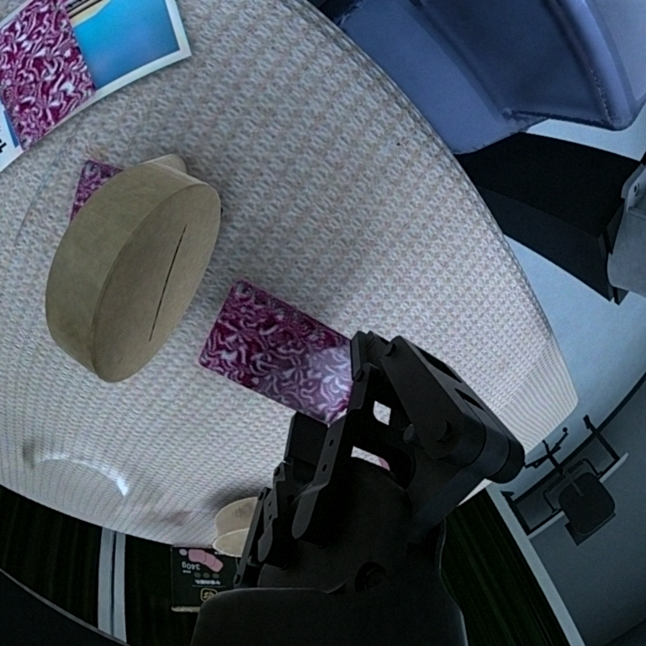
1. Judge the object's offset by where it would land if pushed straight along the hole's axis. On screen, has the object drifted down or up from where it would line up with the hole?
Down
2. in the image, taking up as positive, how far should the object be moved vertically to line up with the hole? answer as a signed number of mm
+3 mm
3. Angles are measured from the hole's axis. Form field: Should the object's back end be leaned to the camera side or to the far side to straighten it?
The back end should be leaned 6.3° to the camera side.
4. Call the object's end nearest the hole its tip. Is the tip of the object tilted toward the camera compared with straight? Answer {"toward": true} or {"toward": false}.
{"toward": true}
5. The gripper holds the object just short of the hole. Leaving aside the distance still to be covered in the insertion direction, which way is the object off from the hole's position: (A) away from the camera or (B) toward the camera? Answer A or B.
A
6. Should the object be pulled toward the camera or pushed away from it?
pulled
